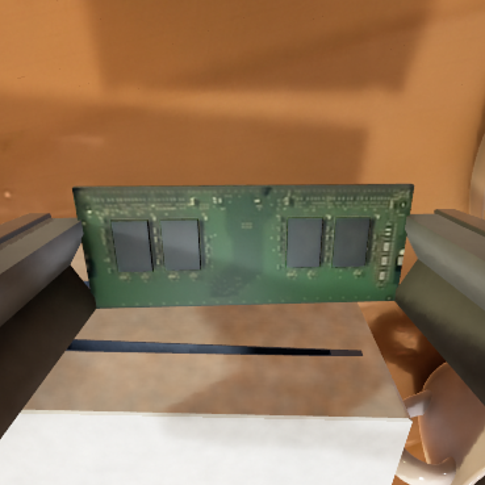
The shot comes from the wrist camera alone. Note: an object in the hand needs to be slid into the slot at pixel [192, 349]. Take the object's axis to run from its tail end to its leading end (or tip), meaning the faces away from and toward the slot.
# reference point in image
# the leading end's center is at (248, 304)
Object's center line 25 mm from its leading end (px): (247, 201)
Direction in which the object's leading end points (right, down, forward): [-0.01, 0.90, 0.44]
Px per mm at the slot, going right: 3.9
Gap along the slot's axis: 17.3 mm
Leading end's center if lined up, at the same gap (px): (194, 291)
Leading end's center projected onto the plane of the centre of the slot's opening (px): (242, 362)
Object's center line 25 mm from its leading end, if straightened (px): (258, 202)

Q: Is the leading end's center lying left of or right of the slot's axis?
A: Right

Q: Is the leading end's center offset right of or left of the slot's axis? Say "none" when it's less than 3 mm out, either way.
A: Right

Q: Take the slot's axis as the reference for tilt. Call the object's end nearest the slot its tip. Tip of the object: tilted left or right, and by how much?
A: Right by 5°

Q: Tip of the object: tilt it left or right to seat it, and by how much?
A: Left by 5°

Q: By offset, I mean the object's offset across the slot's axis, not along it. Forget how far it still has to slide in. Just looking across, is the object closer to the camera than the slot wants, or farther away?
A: closer

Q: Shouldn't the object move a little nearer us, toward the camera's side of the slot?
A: No

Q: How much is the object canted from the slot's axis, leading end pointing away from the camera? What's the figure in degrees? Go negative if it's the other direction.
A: -1
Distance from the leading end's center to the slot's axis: 13.6 mm
